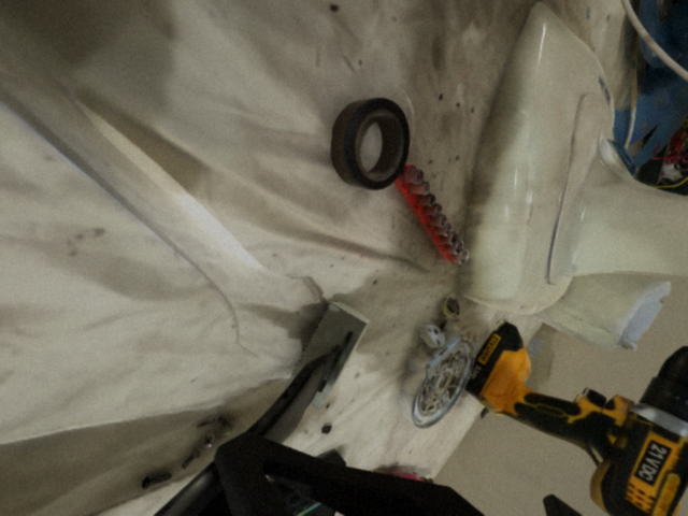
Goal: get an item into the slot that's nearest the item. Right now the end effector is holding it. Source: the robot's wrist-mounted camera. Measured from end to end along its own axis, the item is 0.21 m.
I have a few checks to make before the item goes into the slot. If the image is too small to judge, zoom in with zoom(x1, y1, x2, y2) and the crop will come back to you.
zoom(150, 216, 450, 516)
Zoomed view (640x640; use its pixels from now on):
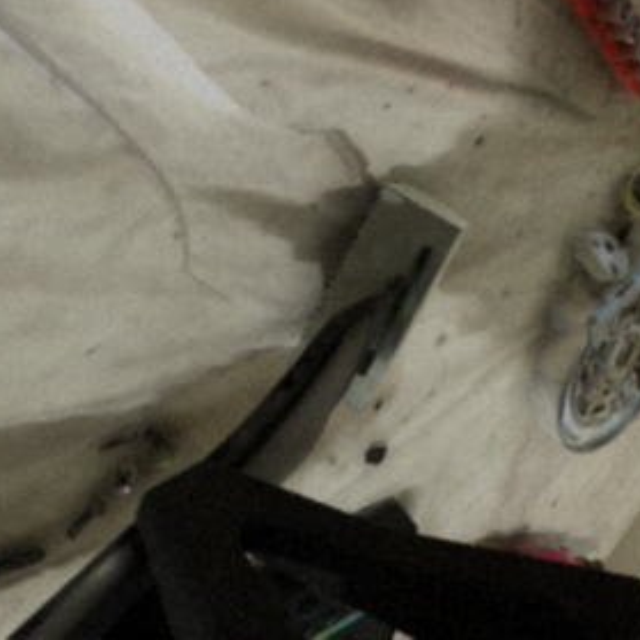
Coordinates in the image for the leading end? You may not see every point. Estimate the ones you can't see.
x=374, y=332
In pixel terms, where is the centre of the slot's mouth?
x=392, y=309
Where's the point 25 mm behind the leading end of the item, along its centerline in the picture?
x=336, y=368
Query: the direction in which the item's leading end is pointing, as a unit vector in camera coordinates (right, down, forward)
[0.33, -0.02, 0.94]
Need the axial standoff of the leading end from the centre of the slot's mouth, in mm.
11
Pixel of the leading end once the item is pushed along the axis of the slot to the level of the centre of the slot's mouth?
x=383, y=323
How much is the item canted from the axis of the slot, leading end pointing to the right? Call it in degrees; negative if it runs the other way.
8
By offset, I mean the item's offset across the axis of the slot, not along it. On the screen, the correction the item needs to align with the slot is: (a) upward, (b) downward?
(a) upward
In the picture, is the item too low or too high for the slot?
It's too low in the picture.
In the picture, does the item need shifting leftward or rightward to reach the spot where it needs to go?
It needs shifting rightward.
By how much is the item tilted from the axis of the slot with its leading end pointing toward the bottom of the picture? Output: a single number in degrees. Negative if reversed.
-8
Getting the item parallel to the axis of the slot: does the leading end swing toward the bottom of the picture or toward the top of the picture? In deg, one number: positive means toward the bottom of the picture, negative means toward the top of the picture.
8
